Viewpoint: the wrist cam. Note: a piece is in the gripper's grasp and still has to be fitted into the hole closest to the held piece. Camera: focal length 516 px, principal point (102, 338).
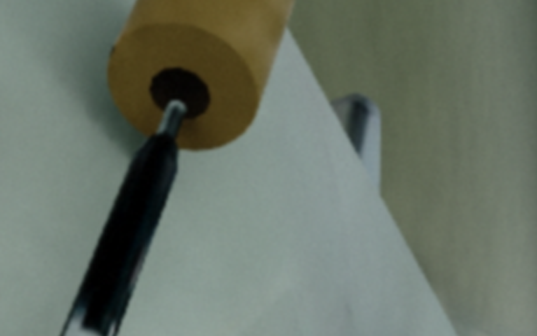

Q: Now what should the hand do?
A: It's lined up and straight, so push it straight in.
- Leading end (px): (176, 108)
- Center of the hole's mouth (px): (179, 94)
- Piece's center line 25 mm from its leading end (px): (143, 195)
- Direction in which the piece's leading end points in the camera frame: [0.33, -0.89, 0.32]
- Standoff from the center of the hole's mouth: 2 mm
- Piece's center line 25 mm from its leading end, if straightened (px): (141, 195)
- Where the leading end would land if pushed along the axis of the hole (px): (179, 101)
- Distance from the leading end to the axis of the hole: 2 mm
